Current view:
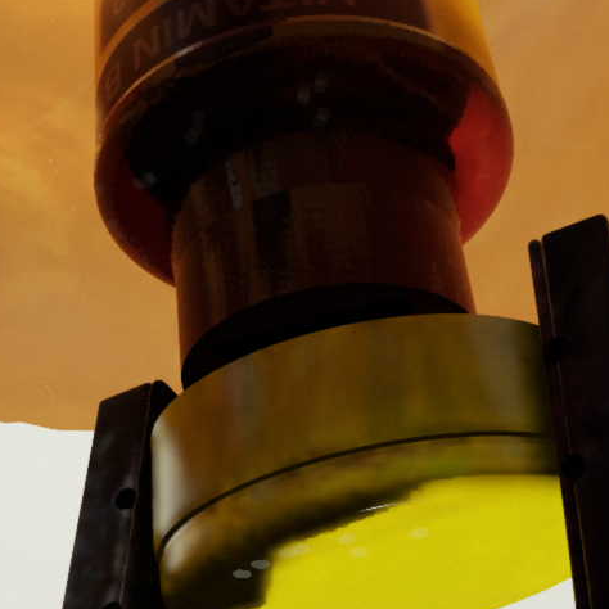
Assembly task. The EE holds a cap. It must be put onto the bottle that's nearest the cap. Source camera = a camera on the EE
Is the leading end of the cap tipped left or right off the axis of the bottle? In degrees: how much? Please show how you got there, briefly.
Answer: Leading end at (370, 415)
10 mm back along its center line: (390, 524)
If it were straight, that would be at (386, 522)
The difference has a component of 3.7 px right
At about 11.56 px/mm, that's 3.7 / 11.56 = 0.3 mm
Its rear end leans asin(0.3 / 10) = 2° that way, so its leading end points left
=> 2° left
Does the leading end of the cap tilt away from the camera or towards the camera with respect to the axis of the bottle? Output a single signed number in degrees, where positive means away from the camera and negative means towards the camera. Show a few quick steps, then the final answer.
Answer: If it were straight, the cap would be seen about 64° from end-on
It's seen about 69° from end-on
Its rear end leans 69 - 64 = 5° away from the camera, so its leading end points towards the camera
=> -5
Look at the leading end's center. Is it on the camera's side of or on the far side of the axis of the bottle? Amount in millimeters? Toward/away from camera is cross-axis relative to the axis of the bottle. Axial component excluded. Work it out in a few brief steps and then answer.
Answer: Leading end at (370, 415), bottle at (332, 366)
Gap along the axis ≈ 14.9 mm
Pushed straight on, it lands at (350, 276)
Its miss has a component of 86.2 px towards the camera
Scale that way ≈ 4.94 px/mm
Offset = 86.2 / 4.94 = 17.4 mm
=> 17.4 mm to the camera's side
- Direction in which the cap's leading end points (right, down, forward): [-0.17, -0.79, 0.58]
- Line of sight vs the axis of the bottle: 62°
